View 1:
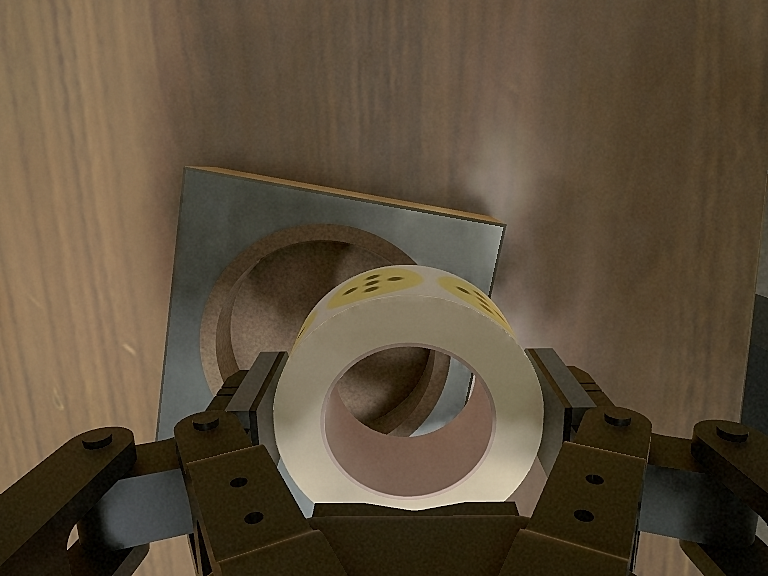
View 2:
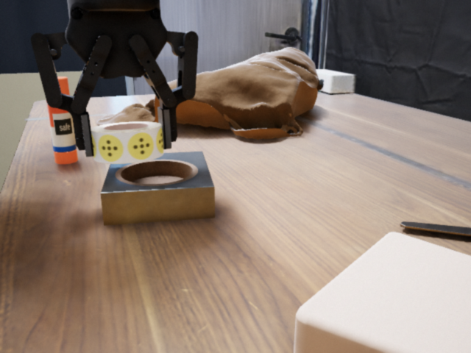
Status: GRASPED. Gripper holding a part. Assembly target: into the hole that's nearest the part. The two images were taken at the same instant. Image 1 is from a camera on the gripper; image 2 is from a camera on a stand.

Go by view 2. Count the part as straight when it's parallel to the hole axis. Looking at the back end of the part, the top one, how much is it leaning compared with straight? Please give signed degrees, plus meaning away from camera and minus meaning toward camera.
+5°
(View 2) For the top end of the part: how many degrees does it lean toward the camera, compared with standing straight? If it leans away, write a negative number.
-5°
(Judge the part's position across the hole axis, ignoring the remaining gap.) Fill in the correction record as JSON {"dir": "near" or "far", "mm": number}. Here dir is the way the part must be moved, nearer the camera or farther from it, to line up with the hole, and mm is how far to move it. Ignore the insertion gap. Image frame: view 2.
{"dir": "far", "mm": 1.5}
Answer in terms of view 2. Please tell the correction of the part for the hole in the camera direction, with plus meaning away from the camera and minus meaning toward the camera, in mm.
+1.5 mm
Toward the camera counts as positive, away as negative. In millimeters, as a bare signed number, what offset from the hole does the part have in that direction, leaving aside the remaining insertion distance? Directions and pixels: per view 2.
1.5
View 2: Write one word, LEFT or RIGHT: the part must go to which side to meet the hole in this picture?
RIGHT
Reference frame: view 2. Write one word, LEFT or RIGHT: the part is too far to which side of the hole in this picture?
LEFT
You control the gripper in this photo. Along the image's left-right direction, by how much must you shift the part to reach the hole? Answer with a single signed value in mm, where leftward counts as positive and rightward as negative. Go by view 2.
-24.5 mm
